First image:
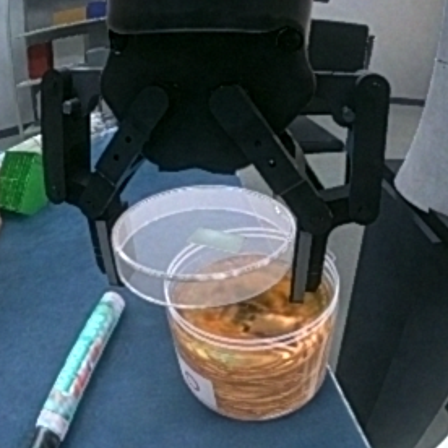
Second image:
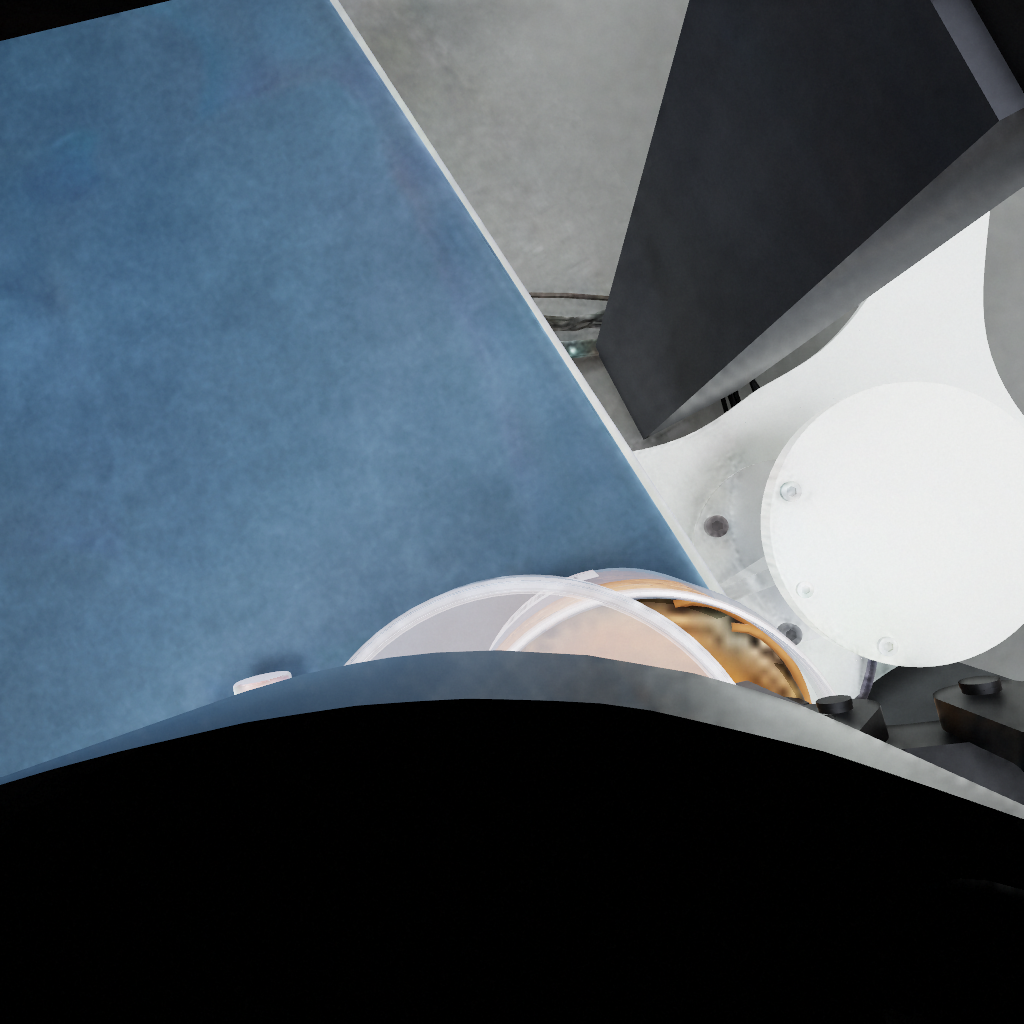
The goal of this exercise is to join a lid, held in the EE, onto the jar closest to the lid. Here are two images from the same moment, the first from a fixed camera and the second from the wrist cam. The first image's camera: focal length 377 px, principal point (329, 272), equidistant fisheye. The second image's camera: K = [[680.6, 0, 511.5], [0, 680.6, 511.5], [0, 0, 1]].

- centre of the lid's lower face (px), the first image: (204, 249)
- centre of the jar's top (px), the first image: (251, 274)
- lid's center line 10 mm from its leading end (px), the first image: (203, 230)
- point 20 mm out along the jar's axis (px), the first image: (250, 237)
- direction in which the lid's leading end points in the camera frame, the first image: [-0.13, 0.81, 0.58]
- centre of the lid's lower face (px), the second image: (532, 799)
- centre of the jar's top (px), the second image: (656, 797)
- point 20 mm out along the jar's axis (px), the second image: (675, 845)
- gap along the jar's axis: 7 mm
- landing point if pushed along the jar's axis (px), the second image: (533, 784)
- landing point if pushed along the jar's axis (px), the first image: (205, 262)
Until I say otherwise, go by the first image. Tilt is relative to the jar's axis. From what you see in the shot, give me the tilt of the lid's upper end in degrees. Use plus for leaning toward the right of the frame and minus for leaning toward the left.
2°
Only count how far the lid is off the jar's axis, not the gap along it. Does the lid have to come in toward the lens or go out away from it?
in
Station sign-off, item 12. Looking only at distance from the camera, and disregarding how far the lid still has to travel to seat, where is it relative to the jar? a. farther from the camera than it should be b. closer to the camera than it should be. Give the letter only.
a
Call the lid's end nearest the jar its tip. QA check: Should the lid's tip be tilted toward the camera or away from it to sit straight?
The tip should be tilted 2° away from the camera.
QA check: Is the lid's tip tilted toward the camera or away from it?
The tip is tilted 2° toward the camera.
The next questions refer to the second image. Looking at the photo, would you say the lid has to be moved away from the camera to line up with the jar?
Yes
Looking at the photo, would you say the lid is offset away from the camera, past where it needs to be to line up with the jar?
No
